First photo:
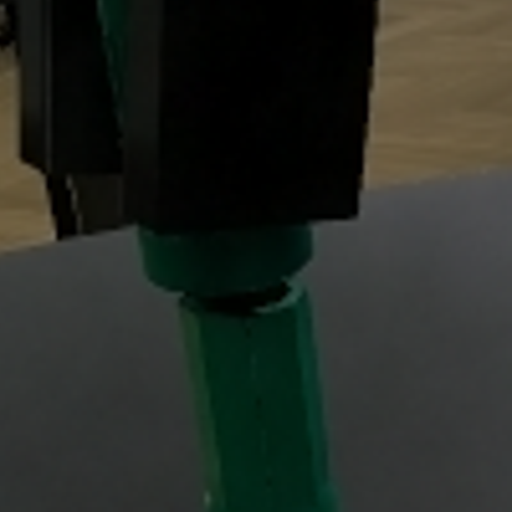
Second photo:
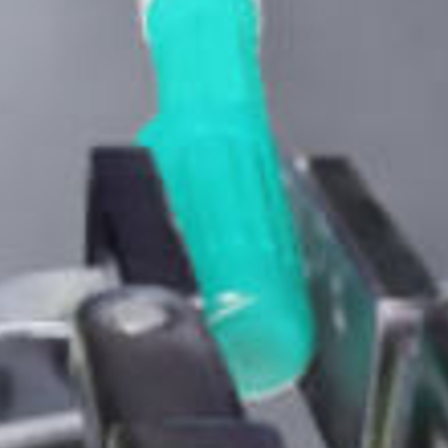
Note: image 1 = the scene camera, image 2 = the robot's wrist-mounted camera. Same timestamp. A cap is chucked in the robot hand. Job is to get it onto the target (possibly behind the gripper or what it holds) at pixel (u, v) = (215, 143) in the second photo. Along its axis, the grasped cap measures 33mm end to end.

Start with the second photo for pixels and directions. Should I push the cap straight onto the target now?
No. Swing the cap's back end 4.1 degrees left and 3.4 degrees toward the camera, pivoting on its leading end. Shift the cap 1.8 mm right. Then guide it straight on.
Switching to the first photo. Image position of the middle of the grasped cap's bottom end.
(226, 257)
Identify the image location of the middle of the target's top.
(242, 293)
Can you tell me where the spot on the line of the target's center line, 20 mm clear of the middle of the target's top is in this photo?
(209, 97)
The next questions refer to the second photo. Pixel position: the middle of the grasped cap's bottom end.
(201, 159)
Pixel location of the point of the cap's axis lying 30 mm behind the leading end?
(240, 336)
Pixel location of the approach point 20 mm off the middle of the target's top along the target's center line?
(226, 243)
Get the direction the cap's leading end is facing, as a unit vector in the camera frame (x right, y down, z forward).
[0.03, -0.49, 0.87]
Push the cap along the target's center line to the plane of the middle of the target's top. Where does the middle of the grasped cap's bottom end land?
(200, 143)
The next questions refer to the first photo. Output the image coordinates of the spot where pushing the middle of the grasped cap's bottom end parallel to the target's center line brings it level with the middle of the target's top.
(231, 289)
